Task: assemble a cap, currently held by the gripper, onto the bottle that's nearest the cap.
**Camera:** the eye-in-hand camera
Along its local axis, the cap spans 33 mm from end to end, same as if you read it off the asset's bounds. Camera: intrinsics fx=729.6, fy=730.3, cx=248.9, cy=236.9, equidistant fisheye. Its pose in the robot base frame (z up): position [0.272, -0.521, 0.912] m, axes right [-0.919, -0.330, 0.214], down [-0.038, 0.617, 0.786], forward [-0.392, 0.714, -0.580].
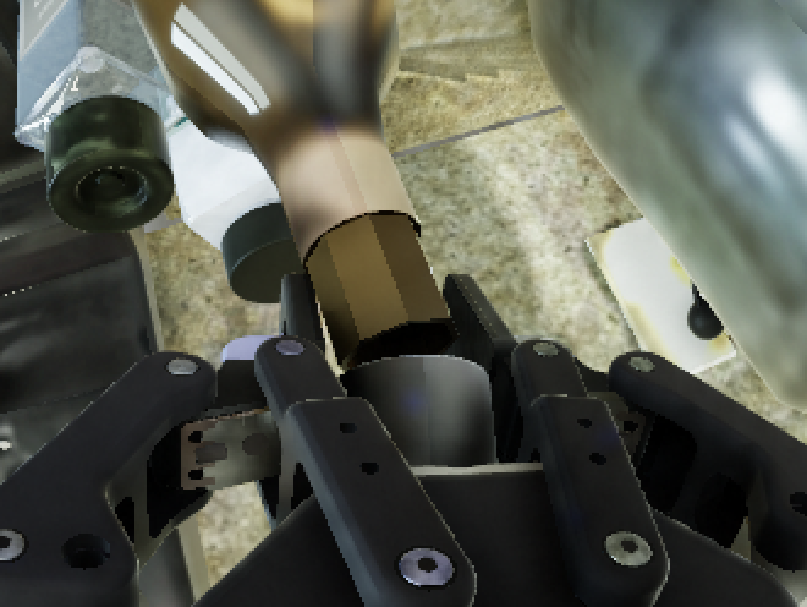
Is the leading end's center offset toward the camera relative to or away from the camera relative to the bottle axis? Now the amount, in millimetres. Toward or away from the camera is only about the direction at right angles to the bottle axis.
3.1 mm toward

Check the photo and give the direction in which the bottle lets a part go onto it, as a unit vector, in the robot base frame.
[0.00, 0.00, -1.00]

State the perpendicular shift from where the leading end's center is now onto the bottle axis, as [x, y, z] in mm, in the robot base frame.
[-2.4, 2.1, 0.0]

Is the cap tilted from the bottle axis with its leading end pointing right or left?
Right

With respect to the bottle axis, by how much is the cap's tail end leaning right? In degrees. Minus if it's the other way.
-14

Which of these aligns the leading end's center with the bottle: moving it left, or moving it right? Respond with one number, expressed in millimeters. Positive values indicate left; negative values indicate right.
-0.6

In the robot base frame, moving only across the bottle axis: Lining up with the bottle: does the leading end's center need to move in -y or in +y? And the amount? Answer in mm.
2.1 mm +y
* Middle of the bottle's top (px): (400, 351)
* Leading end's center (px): (408, 381)
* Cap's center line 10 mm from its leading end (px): (411, 432)
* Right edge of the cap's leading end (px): (488, 371)
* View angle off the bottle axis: 67°
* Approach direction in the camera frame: [-0.21, -0.79, 0.58]
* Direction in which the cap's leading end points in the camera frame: [0.02, -0.86, 0.52]
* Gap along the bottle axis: 7.8 mm
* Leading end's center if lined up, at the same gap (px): (413, 386)
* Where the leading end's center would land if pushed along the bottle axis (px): (395, 346)
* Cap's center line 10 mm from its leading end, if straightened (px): (424, 428)
